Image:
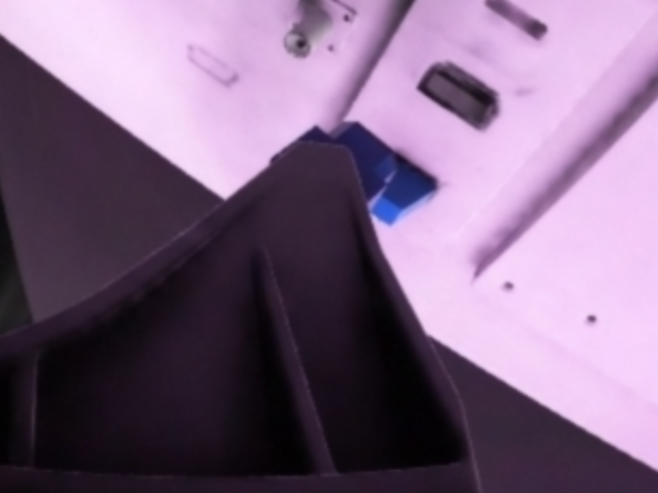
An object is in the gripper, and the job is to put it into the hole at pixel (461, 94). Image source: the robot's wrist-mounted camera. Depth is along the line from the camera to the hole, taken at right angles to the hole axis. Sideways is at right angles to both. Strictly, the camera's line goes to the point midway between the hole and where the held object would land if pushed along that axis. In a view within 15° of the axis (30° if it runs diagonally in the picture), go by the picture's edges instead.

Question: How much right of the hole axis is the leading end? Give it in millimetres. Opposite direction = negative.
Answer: -13.1
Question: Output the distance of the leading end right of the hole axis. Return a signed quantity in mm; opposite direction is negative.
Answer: -13.1
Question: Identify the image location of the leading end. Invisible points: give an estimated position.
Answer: (368,147)
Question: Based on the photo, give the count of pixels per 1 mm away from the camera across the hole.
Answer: 3.0
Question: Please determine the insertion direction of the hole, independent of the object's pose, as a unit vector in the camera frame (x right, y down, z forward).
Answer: [0.42, -0.54, 0.73]
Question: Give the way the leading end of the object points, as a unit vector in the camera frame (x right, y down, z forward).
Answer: [0.56, -0.42, 0.71]
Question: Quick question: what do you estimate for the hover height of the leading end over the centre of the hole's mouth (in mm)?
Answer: 33.0
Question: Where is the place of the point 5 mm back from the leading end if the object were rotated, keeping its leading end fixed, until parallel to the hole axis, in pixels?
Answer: (360,160)
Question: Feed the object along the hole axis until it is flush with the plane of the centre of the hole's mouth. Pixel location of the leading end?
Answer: (415,78)
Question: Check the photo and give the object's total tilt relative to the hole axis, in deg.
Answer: 11
